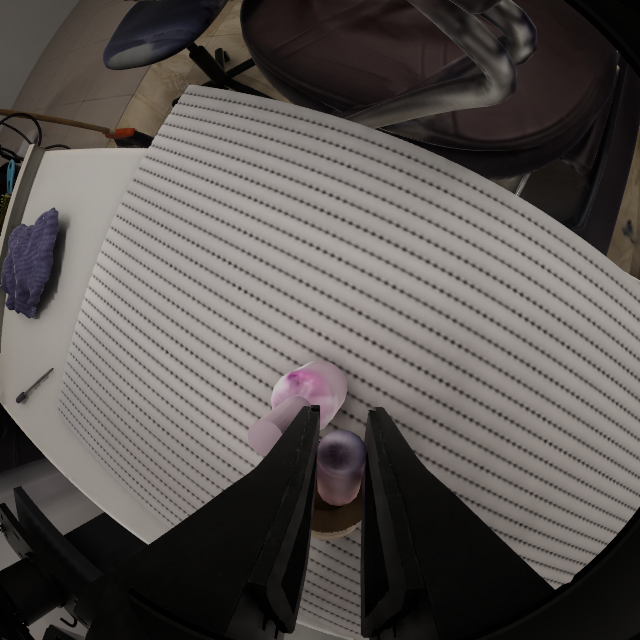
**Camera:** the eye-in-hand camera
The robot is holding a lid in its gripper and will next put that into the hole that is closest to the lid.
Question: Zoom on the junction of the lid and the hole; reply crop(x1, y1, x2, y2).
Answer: crop(270, 450, 400, 580)
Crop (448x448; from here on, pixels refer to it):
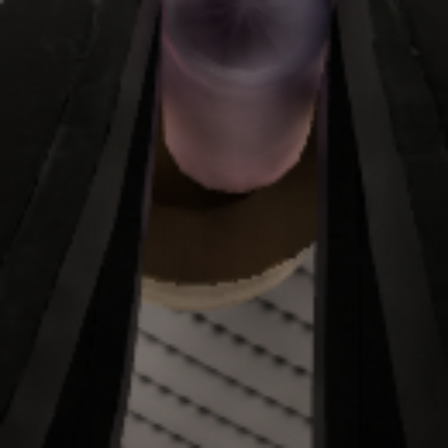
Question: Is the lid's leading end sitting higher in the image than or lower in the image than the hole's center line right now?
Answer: Lower
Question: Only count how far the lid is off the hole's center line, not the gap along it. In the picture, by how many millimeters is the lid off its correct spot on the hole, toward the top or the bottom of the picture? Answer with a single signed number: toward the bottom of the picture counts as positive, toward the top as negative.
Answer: +1.1 mm
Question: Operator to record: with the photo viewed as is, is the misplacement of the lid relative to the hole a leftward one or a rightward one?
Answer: Rightward
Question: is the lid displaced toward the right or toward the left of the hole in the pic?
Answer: toward the right
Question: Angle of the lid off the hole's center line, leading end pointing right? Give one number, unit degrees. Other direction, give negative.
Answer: 1
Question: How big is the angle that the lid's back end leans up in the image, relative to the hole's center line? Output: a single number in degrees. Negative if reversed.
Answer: 2
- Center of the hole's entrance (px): (197, 118)
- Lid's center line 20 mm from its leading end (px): (241, 67)
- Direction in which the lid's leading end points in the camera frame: [0.02, 0.70, 0.71]
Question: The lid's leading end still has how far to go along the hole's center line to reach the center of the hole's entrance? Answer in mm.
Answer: Hard to tell when looking along the axis: about 0 to 9 mm. A side view would settle it.
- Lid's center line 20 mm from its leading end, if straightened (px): (244, 73)
